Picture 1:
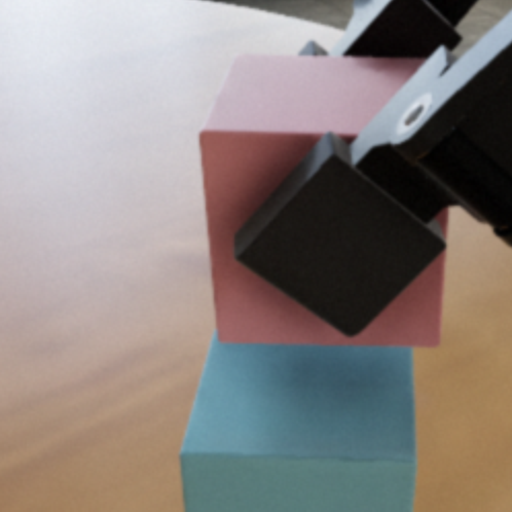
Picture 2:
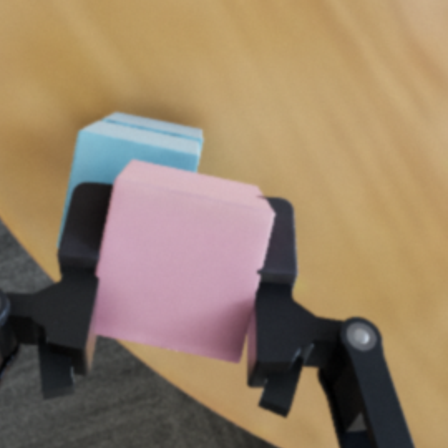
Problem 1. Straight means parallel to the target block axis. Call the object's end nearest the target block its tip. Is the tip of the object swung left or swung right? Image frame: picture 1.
It's swung right.

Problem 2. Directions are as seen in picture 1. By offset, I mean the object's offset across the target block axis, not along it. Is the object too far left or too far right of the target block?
right

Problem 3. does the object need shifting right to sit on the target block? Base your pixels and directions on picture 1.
no

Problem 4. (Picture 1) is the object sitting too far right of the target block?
yes

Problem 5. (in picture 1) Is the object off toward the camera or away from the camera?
away from the camera
